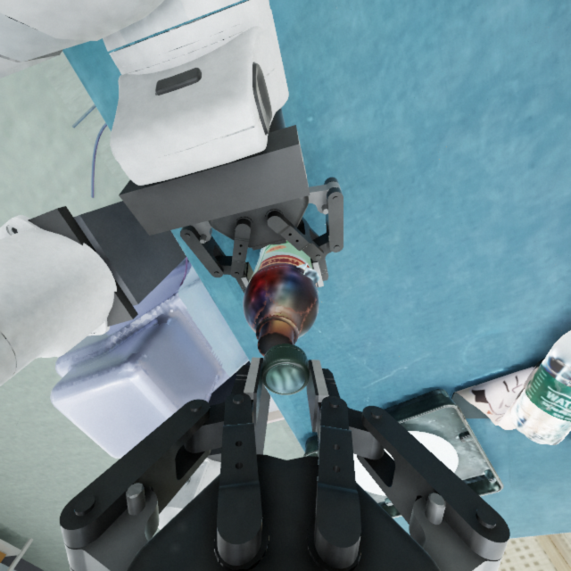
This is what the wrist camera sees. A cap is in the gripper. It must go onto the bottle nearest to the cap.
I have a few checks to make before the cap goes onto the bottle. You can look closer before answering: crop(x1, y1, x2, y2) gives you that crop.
crop(240, 310, 350, 420)
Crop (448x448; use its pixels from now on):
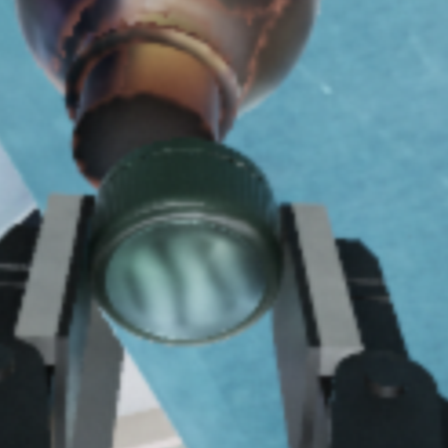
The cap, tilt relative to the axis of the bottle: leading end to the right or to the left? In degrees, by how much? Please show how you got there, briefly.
Leading end at (185, 208)
10 mm back along its center line: (185, 253)
If it were straight, that would be at (181, 254)
The difference has a component of 3.6 px to the right
At about 6.68 px/mm, that's 3.6 / 6.68 = 0.5 mm
Its rear end leans asin(0.5 / 10) = 3° that way, so its leading end points to the left
Answer: 3° left
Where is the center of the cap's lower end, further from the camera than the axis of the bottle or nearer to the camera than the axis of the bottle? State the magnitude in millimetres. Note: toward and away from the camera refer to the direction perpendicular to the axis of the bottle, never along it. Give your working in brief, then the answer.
Leading end at (185, 208), bottle at (144, 150)
Gap along the axis ≈ 16.4 mm
Pushed straight on, it lands at (190, 141)
Its miss has a component of 13.4 px nearer to the camera
Scale that way ≈ 4.57 px/mm
Offset = 13.4 / 4.57 = 2.9 mm
Answer: 2.9 mm nearer
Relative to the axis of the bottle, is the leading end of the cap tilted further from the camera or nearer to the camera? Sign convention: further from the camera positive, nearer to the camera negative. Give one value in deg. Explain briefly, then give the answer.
Leading end at (185, 208)
10 mm back along its center line: (185, 253)
If it were straight, that would be at (181, 254)
The difference has a component of 1.0 px nearer to the camera
At about 4.93 px/mm, that's 1.0 / 4.93 = 0.2 mm
Its rear end leans asin(0.2 / 10) = 1° that way, so its leading end points further from the camera
Answer: +1
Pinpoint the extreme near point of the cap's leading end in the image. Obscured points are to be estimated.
(194, 136)
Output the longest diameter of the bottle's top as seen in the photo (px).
147
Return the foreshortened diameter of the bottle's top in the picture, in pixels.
114
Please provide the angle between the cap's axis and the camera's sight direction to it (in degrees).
42
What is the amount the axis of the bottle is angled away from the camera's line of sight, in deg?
40
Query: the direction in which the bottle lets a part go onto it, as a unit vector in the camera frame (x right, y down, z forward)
[0.06, -0.46, 0.89]
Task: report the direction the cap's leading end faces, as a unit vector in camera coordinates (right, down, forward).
[0.00, -0.45, 0.89]
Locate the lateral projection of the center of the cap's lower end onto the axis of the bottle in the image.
(134, 216)
